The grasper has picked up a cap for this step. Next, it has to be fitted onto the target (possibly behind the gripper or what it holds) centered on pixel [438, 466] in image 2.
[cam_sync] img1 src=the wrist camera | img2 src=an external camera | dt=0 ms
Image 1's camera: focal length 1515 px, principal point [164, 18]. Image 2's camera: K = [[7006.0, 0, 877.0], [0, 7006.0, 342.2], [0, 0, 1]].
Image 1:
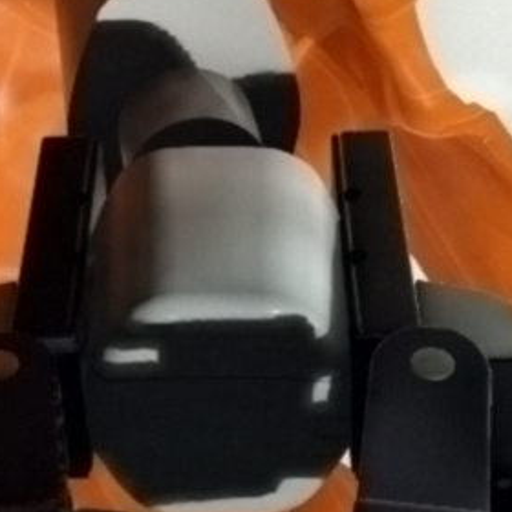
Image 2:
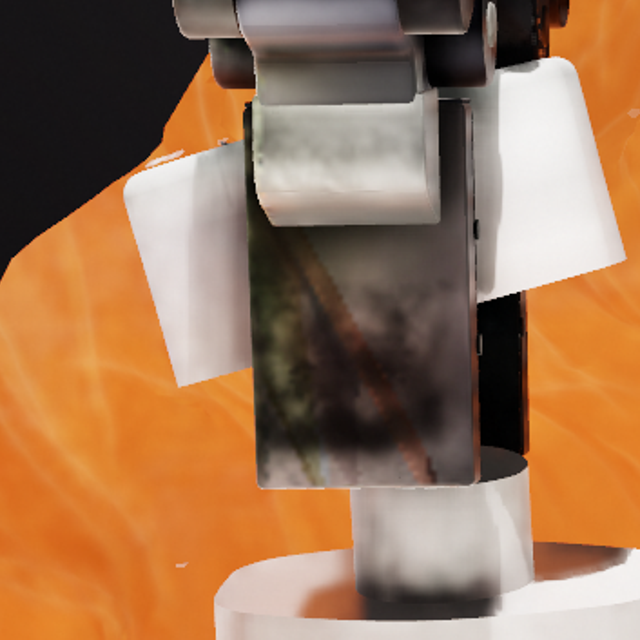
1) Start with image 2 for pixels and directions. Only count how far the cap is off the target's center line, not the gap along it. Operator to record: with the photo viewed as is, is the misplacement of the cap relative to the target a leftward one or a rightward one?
Leftward
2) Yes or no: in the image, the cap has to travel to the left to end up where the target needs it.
No
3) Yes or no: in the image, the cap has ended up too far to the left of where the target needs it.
Yes
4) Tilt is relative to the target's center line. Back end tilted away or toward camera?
away
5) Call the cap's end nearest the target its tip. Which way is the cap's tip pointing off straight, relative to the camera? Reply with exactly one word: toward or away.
toward
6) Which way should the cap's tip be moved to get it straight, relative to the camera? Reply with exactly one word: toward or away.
away
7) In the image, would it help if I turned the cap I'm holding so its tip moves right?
No
